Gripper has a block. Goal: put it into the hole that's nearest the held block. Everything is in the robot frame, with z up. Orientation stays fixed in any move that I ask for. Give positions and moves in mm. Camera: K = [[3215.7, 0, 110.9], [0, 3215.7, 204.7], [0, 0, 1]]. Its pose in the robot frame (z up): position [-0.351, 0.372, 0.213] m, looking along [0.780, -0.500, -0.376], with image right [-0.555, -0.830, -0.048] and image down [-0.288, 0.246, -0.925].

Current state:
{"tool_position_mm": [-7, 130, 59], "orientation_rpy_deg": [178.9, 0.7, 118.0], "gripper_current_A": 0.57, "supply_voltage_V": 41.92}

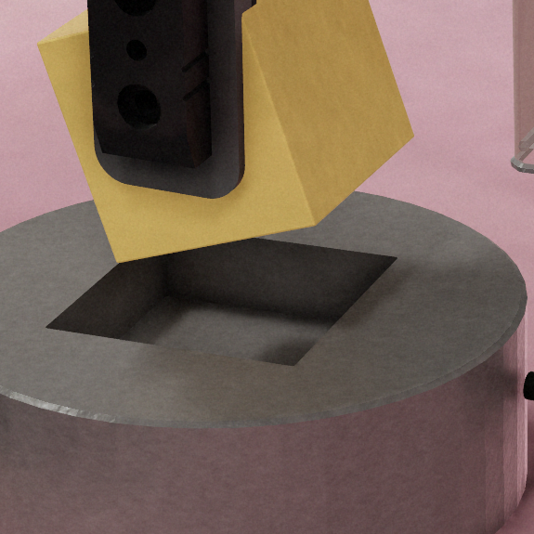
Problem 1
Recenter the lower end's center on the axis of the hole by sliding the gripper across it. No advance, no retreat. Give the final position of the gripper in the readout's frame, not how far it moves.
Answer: [-1, 134, 59]
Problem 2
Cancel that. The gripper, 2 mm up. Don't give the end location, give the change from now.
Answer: [0, 0, 2]
